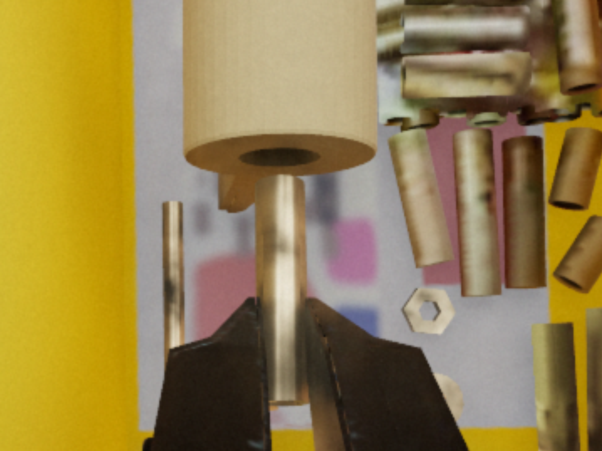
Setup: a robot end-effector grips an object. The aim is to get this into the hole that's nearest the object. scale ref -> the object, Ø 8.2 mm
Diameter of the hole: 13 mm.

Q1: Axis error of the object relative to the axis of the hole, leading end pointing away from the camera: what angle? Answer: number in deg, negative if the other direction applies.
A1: +11
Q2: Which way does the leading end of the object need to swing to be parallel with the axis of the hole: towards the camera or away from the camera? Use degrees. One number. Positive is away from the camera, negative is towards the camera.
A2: -11
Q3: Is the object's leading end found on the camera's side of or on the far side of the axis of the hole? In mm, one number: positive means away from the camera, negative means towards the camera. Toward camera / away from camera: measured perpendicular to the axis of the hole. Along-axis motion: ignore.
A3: +7.0
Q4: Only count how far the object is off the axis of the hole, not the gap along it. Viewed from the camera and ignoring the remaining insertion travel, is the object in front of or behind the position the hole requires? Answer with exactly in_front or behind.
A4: behind
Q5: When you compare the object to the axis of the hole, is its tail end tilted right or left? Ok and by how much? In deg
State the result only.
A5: Right, 1°
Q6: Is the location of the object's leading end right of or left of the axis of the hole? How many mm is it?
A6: 0.0 mm
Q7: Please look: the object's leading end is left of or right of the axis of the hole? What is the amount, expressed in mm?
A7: 0.0 mm
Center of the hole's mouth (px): (279, 157)
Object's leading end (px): (279, 184)
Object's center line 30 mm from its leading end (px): (282, 360)
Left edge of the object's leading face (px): (254, 185)
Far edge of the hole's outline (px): (279, 166)
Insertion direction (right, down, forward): [0.00, -1.00, 0.02]
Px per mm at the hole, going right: 6.3
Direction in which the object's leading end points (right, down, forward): [0.00, -0.98, 0.21]
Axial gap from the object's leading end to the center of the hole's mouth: 3.0 mm
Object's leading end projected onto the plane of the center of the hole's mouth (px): (279, 167)
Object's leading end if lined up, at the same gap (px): (279, 176)
